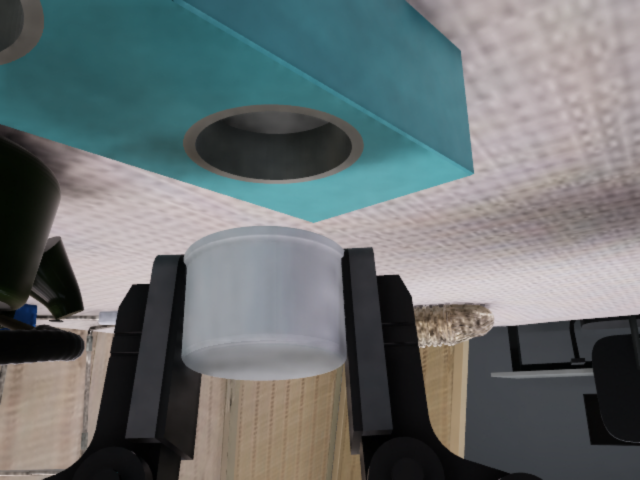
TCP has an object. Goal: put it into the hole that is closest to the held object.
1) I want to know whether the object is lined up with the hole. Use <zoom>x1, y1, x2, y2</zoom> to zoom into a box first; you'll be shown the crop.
<zoom>110, 60, 490, 440</zoom>
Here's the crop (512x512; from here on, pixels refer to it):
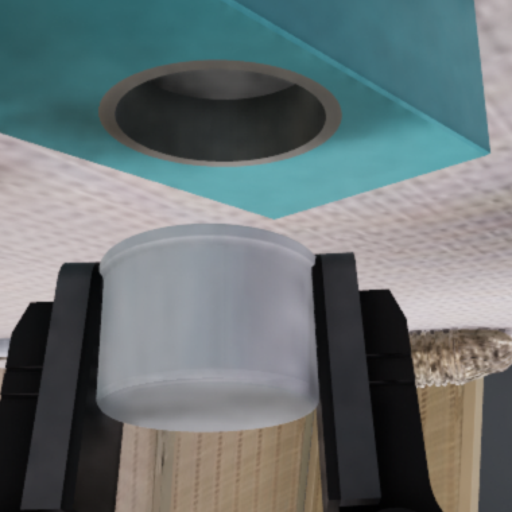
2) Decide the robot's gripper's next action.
Tilt the object's rear end 10° away from the camera, pivoting on its leading end. Shift the object 1.6 mm right. Then slide it straight in.
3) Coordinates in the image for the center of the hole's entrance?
(221, 121)
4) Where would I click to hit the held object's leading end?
(211, 272)
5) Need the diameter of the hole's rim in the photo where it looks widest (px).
211 px
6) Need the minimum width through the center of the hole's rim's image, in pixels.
92 px
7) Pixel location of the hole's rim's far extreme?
(221, 161)
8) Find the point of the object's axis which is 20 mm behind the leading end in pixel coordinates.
(209, 399)
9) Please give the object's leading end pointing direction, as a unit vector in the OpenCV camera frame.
[-0.03, -0.90, 0.44]
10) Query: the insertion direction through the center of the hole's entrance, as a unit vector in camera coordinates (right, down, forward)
[-0.02, -0.96, 0.28]
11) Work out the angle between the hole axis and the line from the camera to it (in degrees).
65°
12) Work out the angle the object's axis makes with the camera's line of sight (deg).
66°
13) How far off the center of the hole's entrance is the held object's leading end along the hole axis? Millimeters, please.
26.0 mm
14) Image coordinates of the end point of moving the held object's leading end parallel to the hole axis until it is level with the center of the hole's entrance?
(211, 120)
